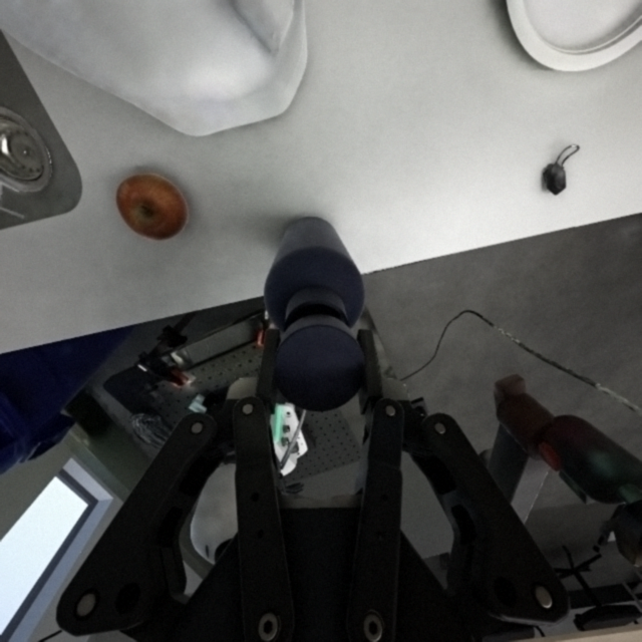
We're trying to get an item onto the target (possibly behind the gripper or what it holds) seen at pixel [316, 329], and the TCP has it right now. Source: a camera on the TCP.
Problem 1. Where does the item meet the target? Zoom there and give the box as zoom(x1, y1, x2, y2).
zoom(250, 240, 400, 390)
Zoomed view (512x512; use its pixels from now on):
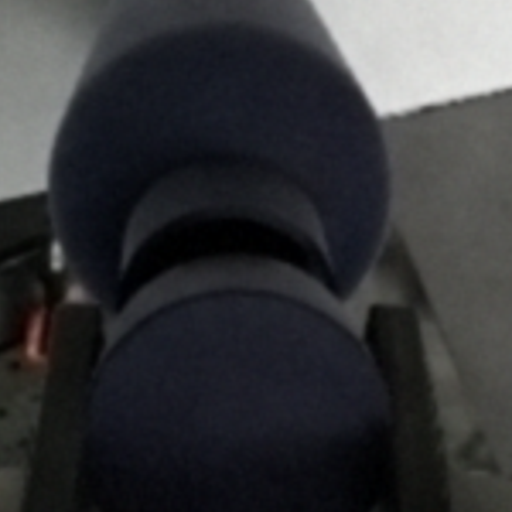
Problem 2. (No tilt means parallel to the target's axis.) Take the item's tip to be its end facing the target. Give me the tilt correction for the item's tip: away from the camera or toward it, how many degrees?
Toward the camera, 16°
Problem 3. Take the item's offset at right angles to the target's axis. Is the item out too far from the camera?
Yes
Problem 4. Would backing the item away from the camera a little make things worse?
Yes
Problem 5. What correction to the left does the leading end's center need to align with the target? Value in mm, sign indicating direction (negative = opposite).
0.1
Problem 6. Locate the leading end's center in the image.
[233, 381]
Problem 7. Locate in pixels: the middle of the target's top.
[228, 306]
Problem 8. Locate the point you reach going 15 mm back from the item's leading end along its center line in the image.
[235, 414]
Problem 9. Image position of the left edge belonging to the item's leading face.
[101, 389]
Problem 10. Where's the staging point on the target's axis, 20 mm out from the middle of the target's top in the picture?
[232, 373]
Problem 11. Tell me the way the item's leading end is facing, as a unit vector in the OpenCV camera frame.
[-0.03, -0.21, 0.98]
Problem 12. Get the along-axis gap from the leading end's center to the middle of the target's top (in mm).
9.4
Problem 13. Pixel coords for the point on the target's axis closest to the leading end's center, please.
[229, 336]
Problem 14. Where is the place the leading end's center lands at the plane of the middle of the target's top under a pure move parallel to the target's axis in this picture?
[231, 349]
